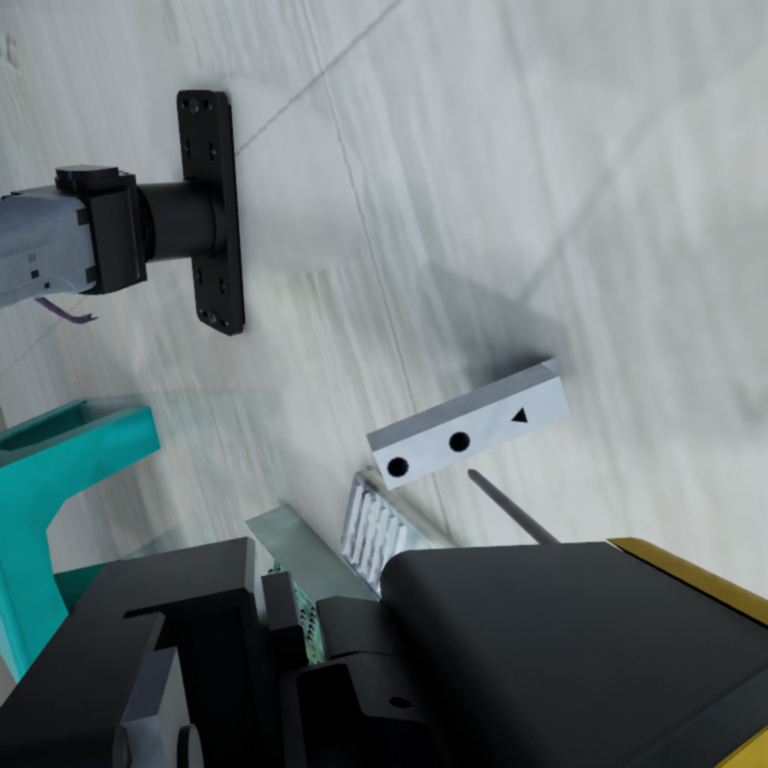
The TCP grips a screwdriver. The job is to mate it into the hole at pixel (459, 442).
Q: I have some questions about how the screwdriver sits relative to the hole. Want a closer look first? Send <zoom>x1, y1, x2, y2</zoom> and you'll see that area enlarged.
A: <zoom>400, 420, 520, 540</zoom>
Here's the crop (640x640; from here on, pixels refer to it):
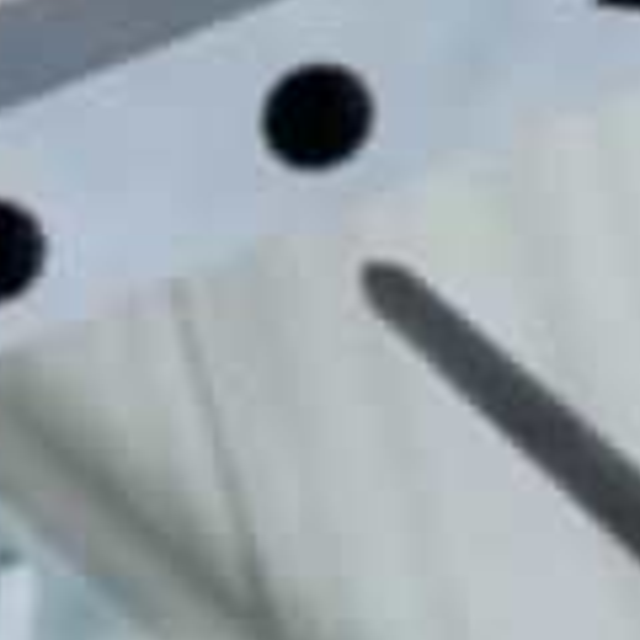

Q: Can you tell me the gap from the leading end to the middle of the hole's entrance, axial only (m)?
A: 0.000

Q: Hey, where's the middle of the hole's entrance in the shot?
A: (317, 117)

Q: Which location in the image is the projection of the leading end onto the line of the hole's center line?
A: (318, 118)

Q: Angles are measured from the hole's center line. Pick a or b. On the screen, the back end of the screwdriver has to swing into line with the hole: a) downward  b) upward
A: a

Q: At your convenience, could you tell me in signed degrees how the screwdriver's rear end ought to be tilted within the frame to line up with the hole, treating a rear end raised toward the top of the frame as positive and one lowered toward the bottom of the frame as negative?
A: -11.4°

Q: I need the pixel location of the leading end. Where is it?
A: (368, 269)

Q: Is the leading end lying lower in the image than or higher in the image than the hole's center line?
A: lower

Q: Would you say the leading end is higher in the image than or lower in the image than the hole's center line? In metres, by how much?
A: 0.015 m lower

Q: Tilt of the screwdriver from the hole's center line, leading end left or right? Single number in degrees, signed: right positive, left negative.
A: 2.9

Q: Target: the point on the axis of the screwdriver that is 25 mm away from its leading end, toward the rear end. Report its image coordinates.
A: (437, 331)

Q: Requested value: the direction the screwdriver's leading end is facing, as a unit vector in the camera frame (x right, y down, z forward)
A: [-0.10, -0.07, 0.99]

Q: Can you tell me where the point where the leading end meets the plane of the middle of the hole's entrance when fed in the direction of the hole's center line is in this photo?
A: (366, 268)

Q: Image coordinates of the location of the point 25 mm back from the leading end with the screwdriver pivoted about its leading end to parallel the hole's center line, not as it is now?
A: (451, 388)
